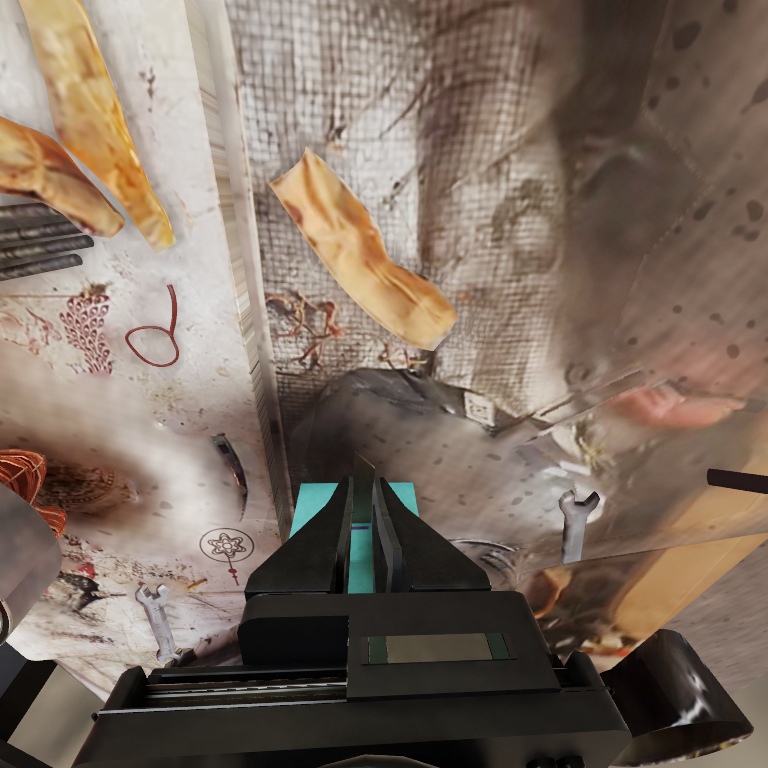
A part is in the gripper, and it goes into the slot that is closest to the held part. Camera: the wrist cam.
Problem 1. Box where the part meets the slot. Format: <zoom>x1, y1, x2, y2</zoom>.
<zoom>330, 440, 430, 540</zoom>
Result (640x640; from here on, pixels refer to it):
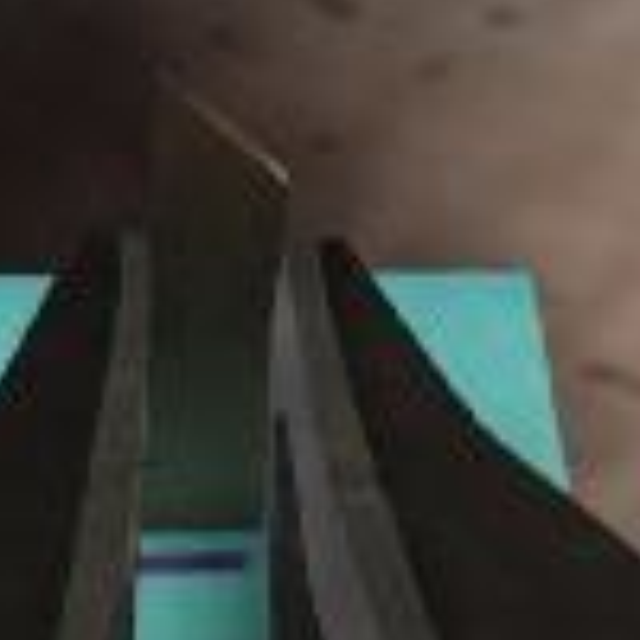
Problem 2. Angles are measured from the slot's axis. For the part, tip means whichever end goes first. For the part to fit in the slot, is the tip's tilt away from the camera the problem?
Yes
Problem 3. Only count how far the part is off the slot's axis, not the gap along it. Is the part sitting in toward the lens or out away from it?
out
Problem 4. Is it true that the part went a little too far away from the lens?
Yes
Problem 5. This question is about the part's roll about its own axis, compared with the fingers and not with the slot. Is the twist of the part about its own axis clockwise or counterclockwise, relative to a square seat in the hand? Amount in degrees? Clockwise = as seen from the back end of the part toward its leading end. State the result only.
0°
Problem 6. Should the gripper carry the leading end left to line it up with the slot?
yes
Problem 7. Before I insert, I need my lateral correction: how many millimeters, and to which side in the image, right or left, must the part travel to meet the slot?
2 mm, left
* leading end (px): (191, 528)
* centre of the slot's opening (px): (170, 563)
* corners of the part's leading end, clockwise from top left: (123, 523), (259, 522), (259, 533), (122, 534)
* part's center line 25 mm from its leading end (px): (198, 381)
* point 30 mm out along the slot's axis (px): (171, 321)
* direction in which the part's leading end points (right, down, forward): [-0.07, 0.75, 0.66]
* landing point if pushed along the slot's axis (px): (191, 537)
